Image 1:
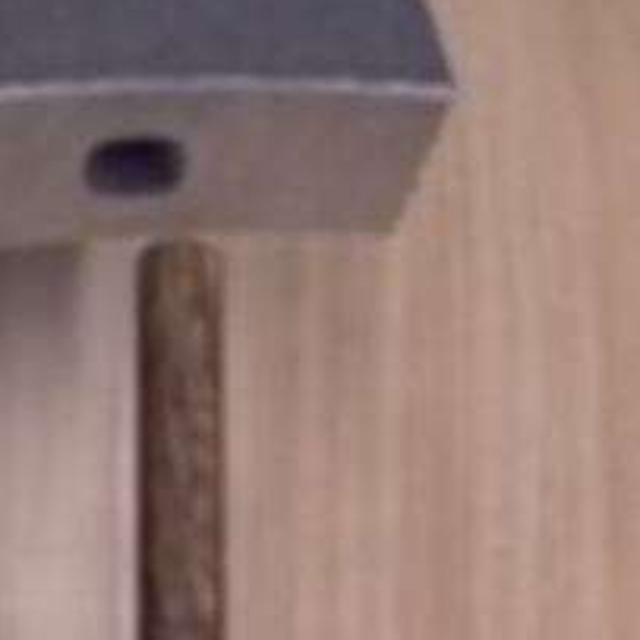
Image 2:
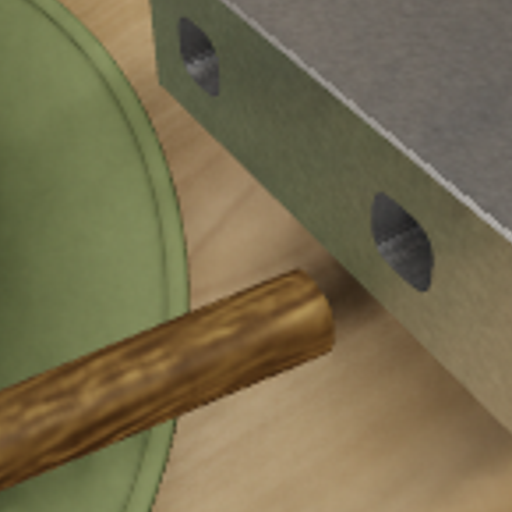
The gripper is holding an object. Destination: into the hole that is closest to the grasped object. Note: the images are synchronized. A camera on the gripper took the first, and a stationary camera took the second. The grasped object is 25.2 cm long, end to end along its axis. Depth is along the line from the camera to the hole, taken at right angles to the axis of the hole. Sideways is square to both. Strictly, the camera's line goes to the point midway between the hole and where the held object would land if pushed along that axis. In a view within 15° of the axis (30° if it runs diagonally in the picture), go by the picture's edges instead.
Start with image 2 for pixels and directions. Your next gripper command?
Tilt the object's tail end 6° toward the bottom of the picture and 4° to the near side, pivoting on its leading end. Move the object 1.7 mm toward the top of the picture and 1.6 mm to the far side. Then slide it straight in.
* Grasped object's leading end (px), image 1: (178, 259)
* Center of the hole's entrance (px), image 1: (135, 167)
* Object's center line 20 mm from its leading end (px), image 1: (179, 445)
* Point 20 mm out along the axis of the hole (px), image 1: (163, 335)
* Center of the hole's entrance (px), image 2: (401, 242)
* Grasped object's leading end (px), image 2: (318, 307)
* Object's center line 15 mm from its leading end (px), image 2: (172, 368)
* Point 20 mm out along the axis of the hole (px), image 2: (231, 334)
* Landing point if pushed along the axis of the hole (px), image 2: (416, 254)
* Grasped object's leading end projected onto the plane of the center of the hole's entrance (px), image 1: (161, 164)
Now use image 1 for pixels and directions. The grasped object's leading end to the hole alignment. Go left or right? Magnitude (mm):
2.3 mm left
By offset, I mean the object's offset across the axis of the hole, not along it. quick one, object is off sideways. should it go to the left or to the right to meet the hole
to the left
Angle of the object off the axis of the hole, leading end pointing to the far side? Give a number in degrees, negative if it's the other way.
1
